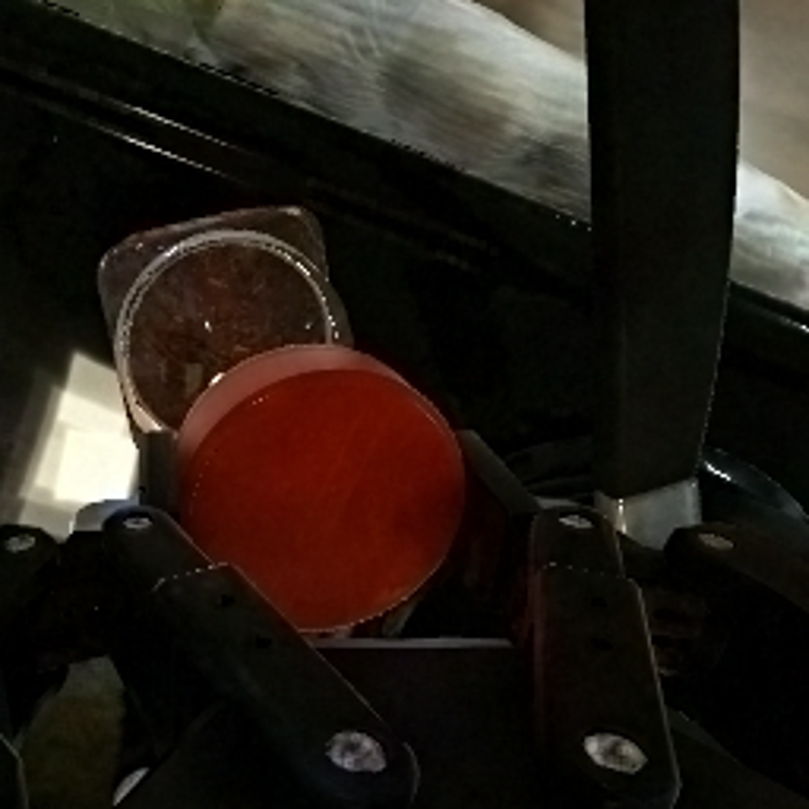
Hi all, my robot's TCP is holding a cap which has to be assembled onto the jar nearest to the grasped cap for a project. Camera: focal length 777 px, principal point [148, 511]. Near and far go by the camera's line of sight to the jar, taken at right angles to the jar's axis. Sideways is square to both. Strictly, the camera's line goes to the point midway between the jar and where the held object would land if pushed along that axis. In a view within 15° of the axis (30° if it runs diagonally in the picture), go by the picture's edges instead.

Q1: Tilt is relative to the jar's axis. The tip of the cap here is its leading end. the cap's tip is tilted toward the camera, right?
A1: yes
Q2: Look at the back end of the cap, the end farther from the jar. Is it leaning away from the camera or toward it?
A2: Away
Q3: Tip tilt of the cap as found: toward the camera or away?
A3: As found, the tip is tilted 5° toward the camera.
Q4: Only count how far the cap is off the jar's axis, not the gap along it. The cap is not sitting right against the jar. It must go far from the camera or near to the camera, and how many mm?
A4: Near to the camera, by 25.7 mm.
